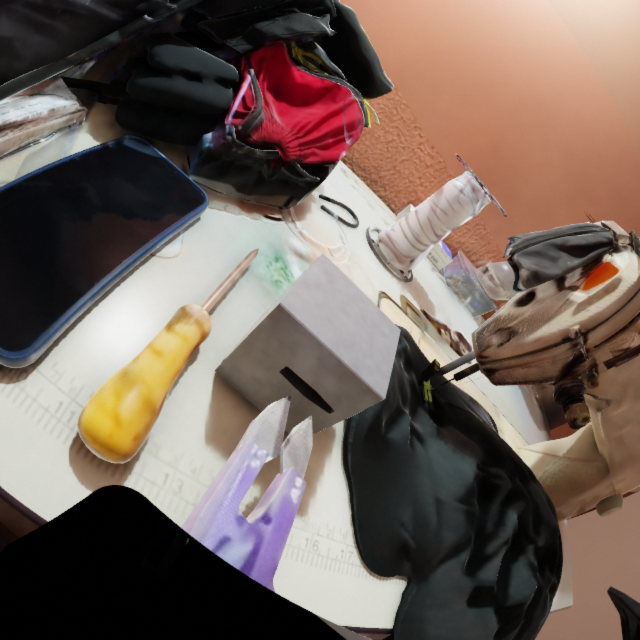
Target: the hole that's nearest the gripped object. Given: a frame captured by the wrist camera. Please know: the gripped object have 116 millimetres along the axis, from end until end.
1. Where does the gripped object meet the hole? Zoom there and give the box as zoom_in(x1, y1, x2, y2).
zoom_in(140, 310, 470, 640)
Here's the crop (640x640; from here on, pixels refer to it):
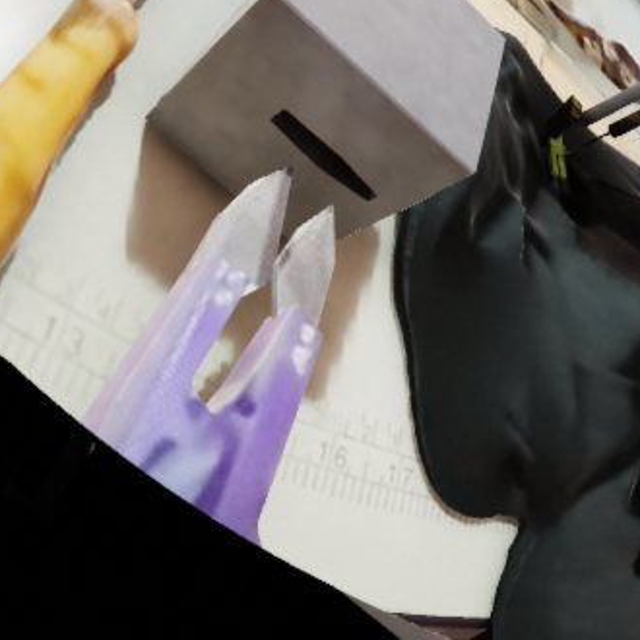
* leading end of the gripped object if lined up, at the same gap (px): [310, 186]
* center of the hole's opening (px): [325, 158]
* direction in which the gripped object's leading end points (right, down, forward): [0.21, -0.30, 0.93]
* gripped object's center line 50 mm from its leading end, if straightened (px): [208, 385]
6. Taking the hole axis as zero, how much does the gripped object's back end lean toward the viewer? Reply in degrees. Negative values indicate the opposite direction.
16
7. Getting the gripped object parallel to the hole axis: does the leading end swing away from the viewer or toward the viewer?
toward
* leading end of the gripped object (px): [311, 186]
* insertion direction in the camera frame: [0.31, -0.52, 0.79]
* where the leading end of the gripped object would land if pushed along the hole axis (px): [325, 157]
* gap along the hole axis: 9.0 mm
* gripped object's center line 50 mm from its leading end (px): [226, 351]
